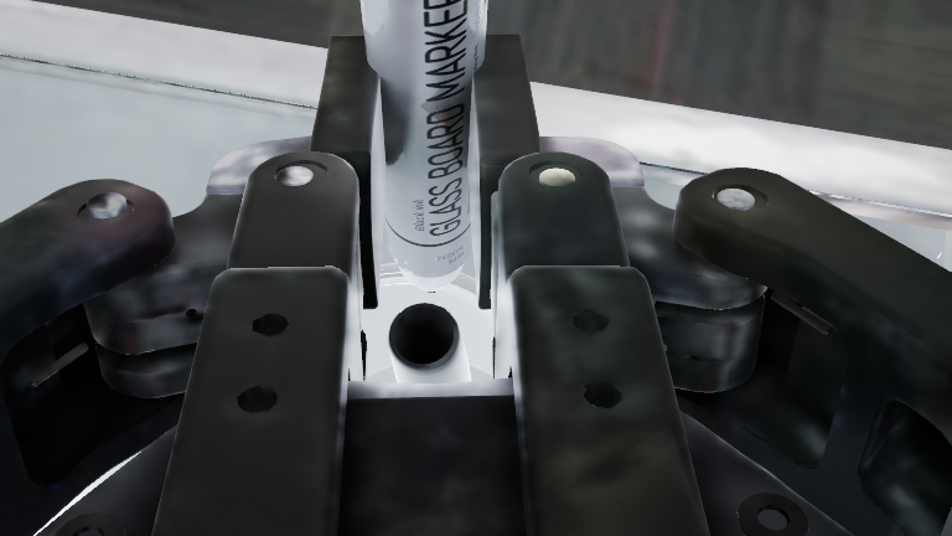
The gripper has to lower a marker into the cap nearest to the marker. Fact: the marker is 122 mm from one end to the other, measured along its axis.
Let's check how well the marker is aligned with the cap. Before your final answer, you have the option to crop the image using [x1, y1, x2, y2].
[350, 190, 540, 380]
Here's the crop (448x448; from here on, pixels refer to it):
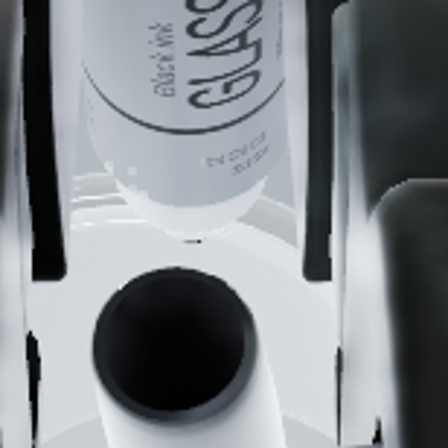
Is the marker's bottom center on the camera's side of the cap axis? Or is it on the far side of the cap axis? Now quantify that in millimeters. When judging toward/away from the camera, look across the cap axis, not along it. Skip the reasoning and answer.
camera's side, 1.2 mm
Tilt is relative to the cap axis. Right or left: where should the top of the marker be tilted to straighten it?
left
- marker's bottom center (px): (192, 235)
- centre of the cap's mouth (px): (173, 343)
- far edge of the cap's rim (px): (158, 278)
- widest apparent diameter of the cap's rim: 142 px
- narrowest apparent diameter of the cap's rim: 133 px
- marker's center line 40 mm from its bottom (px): (187, 17)
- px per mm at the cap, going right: 10.6
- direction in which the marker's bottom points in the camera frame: [-0.03, 0.40, 0.92]
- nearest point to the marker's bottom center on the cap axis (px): (145, 232)
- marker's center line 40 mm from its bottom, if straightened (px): (147, 21)
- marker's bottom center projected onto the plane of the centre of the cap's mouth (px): (216, 346)
